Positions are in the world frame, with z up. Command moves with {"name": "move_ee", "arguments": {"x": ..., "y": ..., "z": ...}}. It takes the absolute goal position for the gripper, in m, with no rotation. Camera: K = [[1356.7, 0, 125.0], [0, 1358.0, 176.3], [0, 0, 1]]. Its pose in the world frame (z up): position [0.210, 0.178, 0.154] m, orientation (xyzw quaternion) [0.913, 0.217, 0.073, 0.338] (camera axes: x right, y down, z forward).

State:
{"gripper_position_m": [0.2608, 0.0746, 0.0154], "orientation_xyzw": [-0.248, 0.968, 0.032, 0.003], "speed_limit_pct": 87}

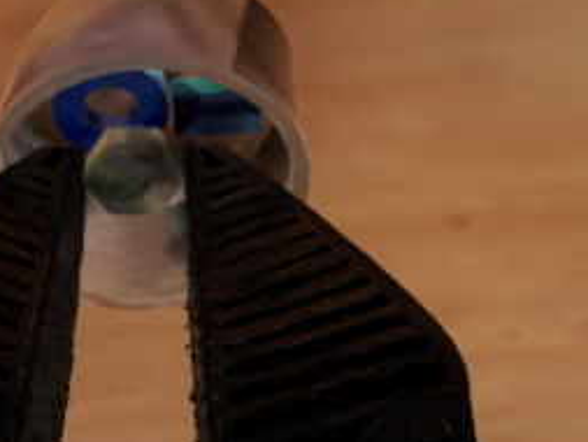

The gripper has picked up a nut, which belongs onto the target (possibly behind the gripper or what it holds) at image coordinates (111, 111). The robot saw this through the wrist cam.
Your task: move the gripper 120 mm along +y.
{"name": "move_ee", "arguments": {"x": 0.2608, "y": 0.1946, "z": 0.0154}}

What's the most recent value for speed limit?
87%
